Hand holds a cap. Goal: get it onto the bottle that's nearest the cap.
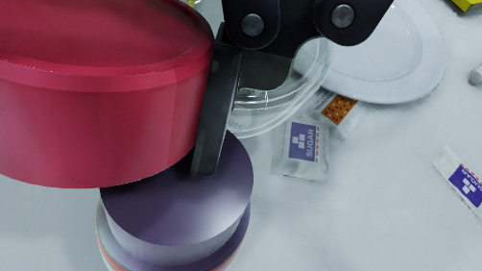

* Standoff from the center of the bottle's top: 14.2 mm

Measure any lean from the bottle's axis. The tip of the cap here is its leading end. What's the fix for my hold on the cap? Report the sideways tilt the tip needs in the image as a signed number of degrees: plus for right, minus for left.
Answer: 6°
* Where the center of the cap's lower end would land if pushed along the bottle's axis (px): (103, 144)
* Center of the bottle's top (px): (181, 173)

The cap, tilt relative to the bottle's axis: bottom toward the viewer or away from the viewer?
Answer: Toward

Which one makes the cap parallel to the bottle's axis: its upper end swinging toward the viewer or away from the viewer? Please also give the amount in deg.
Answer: 17° toward
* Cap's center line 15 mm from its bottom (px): (96, 63)

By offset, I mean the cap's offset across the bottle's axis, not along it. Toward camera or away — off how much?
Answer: 11.6 mm away from the camera.
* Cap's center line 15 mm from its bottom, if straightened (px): (88, 76)
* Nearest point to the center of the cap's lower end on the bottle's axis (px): (183, 147)
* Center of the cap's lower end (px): (97, 115)
